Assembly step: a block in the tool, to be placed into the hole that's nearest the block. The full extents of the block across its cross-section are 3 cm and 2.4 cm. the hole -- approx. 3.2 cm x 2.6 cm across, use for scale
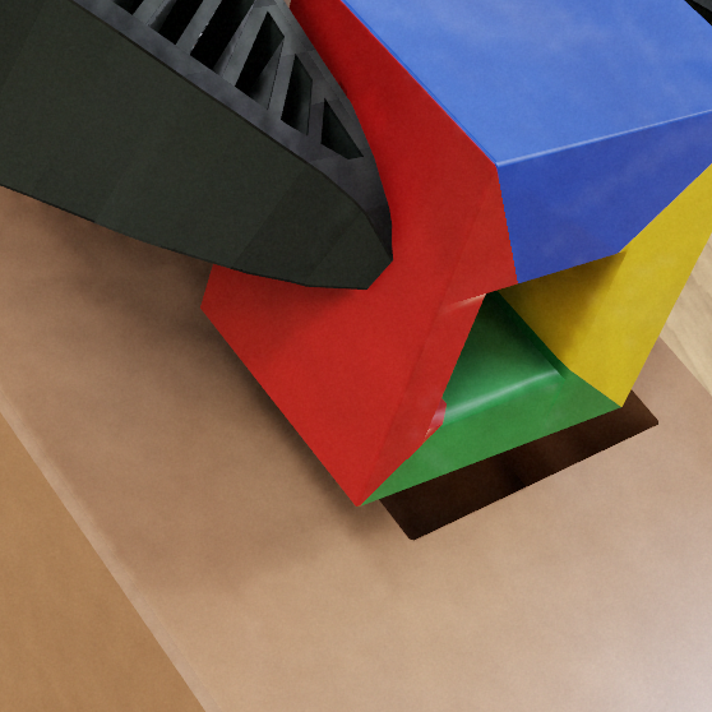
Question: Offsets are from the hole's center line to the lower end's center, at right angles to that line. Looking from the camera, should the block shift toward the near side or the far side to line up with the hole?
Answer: Far side

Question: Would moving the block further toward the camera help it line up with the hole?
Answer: No

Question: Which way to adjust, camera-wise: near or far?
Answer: Far.

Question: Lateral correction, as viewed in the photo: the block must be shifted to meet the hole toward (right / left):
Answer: Right

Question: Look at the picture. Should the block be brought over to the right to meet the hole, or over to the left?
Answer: right

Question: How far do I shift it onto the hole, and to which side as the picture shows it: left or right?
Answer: 4.1 mm to the right

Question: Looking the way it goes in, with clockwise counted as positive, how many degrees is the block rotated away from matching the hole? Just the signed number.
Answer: +3

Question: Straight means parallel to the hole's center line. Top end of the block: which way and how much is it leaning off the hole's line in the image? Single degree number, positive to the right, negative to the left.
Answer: -4°

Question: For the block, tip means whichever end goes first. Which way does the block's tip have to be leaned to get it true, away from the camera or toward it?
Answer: Away
